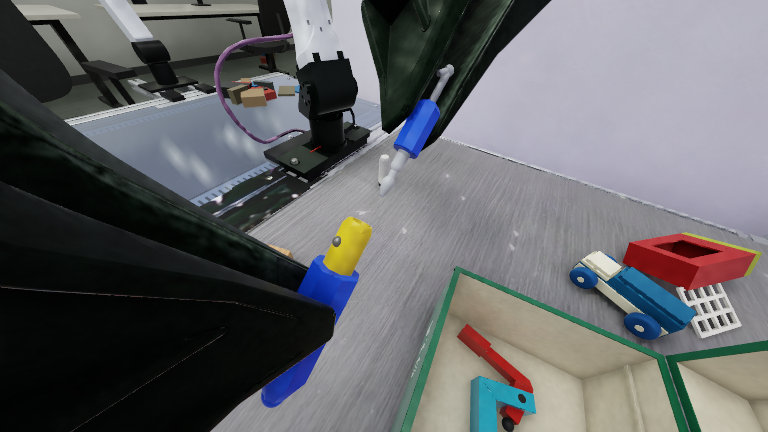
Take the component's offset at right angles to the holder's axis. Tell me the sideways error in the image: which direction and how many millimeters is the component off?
Right, 2.2 mm

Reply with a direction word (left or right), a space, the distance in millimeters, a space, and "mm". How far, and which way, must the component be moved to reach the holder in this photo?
left 2.2 mm

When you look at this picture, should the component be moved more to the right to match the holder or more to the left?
left
